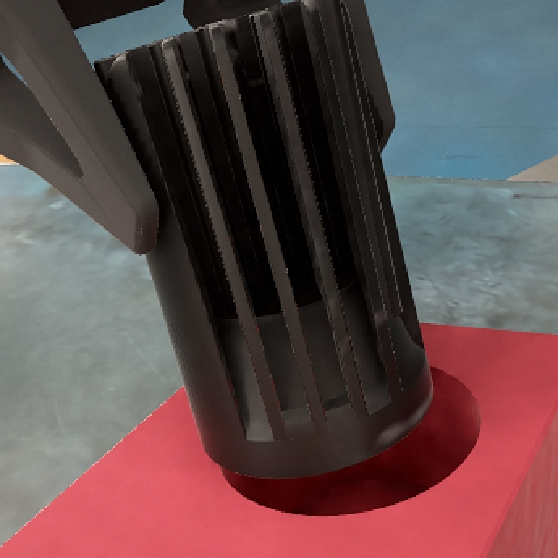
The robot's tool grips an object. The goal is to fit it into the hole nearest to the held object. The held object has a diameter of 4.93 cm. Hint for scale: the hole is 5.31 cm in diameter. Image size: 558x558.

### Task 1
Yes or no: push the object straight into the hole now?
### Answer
No. Tilt the object's rear end 3 degrees towards the camera, pivoting on its leading end. Shift the object 5 mm right and 6 mm towards the camera. Then guide it straight in.
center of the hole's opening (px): (344, 425)
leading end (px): (314, 407)
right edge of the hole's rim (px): (475, 399)
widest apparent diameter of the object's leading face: 239 px
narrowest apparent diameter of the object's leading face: 119 px
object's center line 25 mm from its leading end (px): (285, 299)
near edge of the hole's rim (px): (365, 512)
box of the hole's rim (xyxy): [217, 357, 481, 516]
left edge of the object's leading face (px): (201, 434)
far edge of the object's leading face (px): (305, 356)
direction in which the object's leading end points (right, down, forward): [0.26, 0.87, 0.43]
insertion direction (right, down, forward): [0.22, 0.85, 0.48]
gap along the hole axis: 2 mm
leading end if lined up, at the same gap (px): (343, 418)
